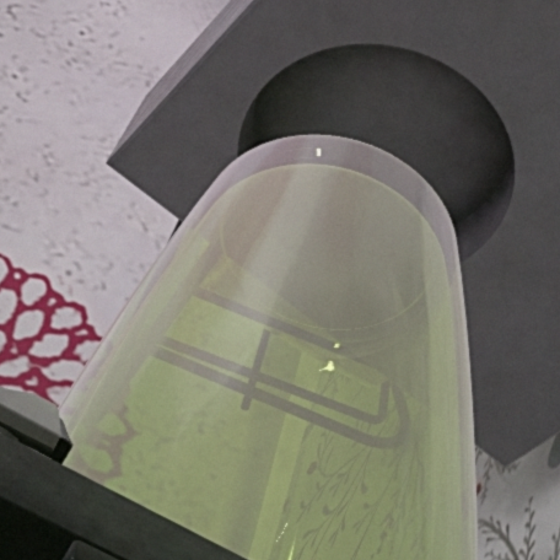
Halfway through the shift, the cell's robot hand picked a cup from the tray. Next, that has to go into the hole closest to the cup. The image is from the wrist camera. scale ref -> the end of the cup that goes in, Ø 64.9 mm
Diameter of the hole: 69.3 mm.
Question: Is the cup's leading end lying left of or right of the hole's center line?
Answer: left
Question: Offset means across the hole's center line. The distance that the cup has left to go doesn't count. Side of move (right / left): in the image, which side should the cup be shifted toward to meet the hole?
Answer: Right
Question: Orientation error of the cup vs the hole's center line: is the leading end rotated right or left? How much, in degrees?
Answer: 0°
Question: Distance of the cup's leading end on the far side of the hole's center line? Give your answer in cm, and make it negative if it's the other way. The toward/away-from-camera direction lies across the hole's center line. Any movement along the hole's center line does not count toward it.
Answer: +0.4
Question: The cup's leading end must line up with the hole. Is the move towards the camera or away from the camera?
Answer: towards
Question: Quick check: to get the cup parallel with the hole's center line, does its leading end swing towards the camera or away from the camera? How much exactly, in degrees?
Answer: 0°
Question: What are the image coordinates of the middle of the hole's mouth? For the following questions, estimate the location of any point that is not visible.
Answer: [373, 170]
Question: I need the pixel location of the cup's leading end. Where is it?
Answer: [327, 242]
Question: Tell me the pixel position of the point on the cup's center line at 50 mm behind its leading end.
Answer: [288, 390]
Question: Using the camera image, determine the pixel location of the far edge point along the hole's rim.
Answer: [346, 277]
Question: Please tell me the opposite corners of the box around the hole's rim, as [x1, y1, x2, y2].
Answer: [238, 43, 515, 282]
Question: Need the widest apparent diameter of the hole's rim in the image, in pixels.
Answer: 279 px
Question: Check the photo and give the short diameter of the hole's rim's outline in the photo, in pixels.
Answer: 235 px
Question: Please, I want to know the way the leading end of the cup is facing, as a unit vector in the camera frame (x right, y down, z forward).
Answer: [0.16, -0.57, 0.81]
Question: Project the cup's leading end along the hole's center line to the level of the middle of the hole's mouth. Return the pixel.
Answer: [345, 176]
